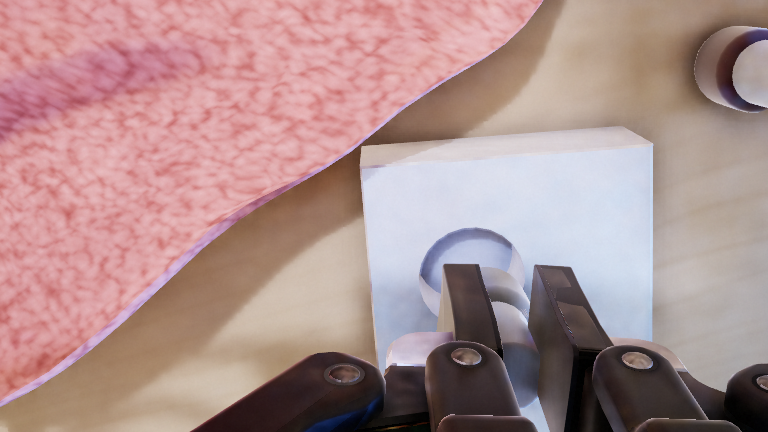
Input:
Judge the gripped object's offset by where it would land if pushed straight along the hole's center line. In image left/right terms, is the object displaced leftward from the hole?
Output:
No
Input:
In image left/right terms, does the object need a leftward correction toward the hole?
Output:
Yes
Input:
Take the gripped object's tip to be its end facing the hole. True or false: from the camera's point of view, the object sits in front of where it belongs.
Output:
False
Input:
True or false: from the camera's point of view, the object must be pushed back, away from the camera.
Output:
False
